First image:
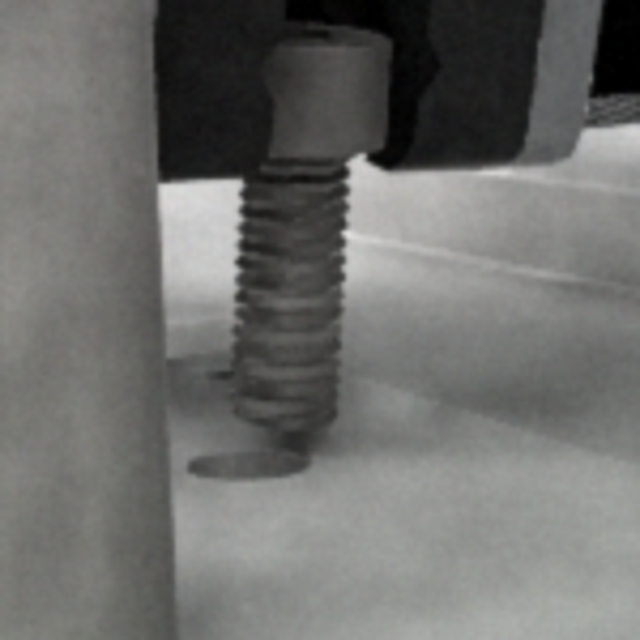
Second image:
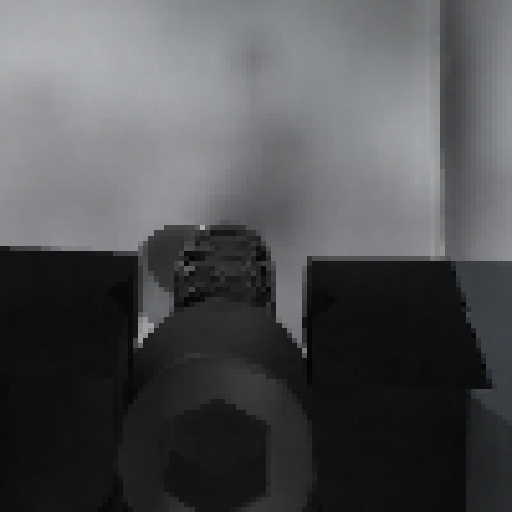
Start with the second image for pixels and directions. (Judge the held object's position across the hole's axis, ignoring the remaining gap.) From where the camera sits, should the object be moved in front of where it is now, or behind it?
behind
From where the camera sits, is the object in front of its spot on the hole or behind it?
in front
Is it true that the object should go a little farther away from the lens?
Yes
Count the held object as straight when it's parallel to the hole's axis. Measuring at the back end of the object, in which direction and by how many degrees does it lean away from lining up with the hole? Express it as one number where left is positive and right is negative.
-4°
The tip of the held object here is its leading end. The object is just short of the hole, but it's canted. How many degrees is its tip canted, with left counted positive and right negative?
+4°
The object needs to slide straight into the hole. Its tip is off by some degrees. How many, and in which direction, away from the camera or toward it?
6 degrees, toward the camera.
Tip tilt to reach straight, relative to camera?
6° away from the camera.
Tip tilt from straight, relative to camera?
6° toward the camera.
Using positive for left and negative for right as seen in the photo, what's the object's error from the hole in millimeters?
-3 mm
